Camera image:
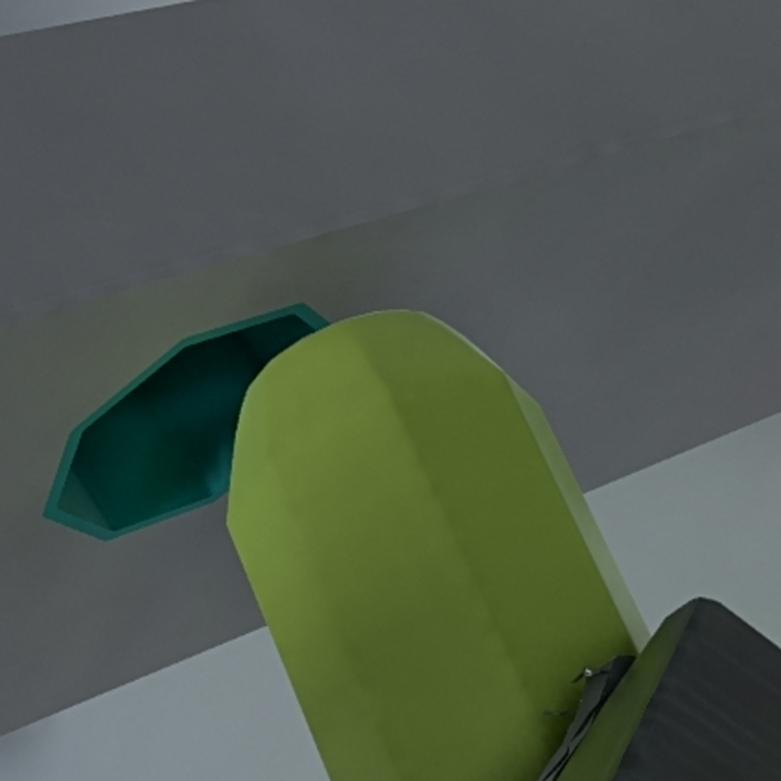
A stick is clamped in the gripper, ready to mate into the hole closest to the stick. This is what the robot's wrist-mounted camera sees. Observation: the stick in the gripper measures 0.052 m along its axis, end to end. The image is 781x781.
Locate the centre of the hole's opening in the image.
[200, 426]
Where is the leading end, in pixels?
[342, 367]
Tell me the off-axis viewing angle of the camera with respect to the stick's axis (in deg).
66
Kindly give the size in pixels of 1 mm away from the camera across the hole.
6.8
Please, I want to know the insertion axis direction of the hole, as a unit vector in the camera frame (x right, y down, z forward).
[-0.56, -0.74, 0.38]
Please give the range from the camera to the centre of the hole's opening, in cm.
12.9 cm
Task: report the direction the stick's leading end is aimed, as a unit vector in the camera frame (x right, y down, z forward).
[-0.39, -0.84, 0.38]
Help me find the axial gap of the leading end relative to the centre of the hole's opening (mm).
4.9
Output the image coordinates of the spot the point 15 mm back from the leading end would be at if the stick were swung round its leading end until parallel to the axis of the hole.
[482, 558]
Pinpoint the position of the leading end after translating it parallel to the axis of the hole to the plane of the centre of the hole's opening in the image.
[299, 308]
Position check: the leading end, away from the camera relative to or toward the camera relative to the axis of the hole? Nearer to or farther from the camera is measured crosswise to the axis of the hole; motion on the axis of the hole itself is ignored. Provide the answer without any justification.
Toward
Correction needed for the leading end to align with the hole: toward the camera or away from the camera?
Away
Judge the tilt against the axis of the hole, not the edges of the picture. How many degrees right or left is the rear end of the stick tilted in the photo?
11° left.
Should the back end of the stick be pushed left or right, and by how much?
Right, 11°
